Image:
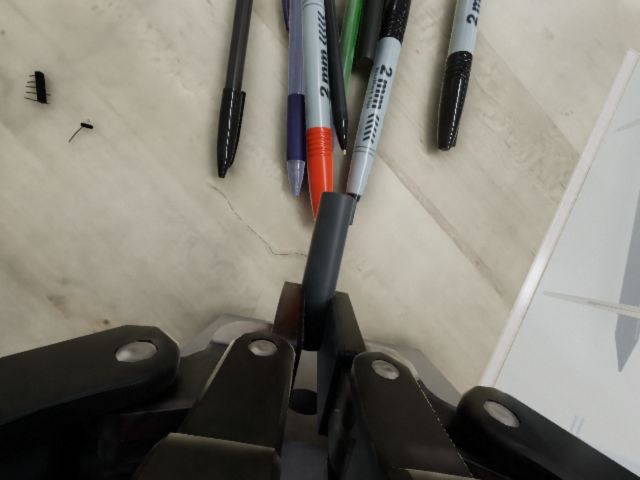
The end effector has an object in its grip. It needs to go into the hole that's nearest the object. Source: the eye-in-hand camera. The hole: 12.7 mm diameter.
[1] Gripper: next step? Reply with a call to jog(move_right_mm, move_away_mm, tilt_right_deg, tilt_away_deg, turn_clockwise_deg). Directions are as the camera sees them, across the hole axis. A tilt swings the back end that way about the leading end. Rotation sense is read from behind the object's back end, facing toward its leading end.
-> jog(2.9, -5.1, -1, -1, 0)
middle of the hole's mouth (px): (305, 400)
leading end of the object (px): (306, 343)
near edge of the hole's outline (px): (302, 414)
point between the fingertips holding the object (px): (311, 314)
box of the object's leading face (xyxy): [289, 336, 323, 352]
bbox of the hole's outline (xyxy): [284, 388, 325, 415]
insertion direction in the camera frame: [-0.19, 0.98, 0.01]
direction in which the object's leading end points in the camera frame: [-0.21, 0.98, 0.00]
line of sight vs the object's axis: 69°
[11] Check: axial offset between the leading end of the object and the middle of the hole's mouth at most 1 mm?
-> no
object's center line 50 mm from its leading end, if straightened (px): (334, 193)
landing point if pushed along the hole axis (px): (297, 389)
